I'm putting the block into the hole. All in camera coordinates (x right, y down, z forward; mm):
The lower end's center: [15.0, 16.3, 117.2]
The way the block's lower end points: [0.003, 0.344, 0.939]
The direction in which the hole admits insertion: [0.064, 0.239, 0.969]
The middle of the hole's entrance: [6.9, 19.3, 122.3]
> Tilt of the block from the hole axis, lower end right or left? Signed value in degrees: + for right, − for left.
-3
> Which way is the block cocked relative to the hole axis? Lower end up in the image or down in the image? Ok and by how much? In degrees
6 degrees down
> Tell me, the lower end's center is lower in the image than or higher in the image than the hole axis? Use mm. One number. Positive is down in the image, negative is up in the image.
-2
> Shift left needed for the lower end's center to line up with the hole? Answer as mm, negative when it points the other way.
8
